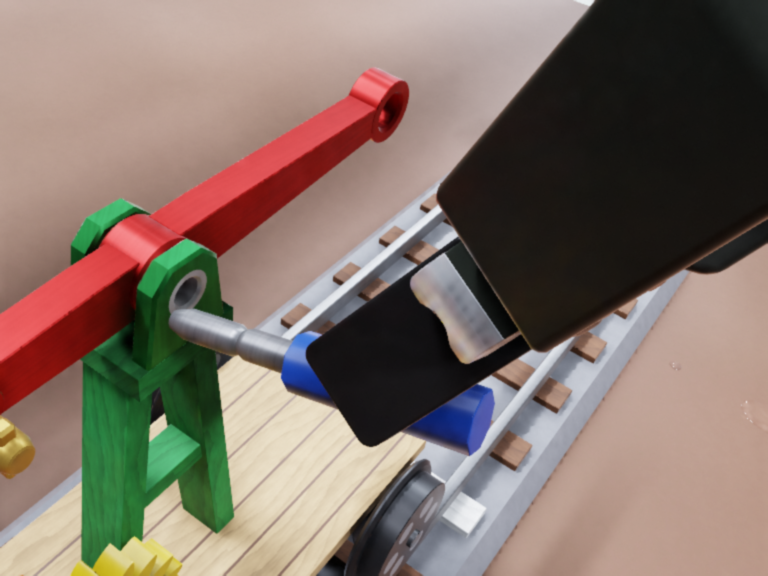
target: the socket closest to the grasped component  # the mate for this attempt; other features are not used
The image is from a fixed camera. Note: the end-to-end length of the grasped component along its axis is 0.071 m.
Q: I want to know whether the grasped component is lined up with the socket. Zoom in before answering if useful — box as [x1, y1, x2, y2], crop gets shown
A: [80, 230, 290, 440]
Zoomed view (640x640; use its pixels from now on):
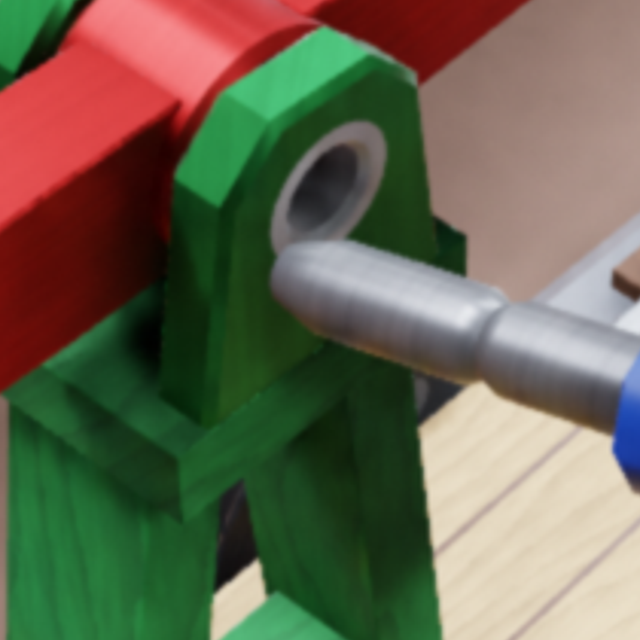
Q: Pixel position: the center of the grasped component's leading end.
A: [290, 272]
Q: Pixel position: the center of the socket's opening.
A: [327, 192]
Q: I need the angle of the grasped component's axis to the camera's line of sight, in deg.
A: 54°
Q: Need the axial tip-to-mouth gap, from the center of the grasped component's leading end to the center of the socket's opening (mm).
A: 4.6 mm
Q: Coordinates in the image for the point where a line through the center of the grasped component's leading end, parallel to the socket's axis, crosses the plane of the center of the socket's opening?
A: [243, 241]
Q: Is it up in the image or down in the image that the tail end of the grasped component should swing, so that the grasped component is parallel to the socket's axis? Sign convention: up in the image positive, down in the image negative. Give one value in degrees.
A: -12
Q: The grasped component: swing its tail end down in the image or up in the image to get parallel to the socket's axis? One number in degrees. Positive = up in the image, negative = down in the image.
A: -12
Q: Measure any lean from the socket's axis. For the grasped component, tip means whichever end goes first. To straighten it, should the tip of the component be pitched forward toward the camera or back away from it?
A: The tip should be pitched forward toward the camera.
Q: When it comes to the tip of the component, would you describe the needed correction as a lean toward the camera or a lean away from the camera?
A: Toward
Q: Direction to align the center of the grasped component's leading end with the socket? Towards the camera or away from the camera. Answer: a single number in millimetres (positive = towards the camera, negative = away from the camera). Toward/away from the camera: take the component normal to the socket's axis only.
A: -5.8
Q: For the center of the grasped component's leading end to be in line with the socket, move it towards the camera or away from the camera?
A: Away
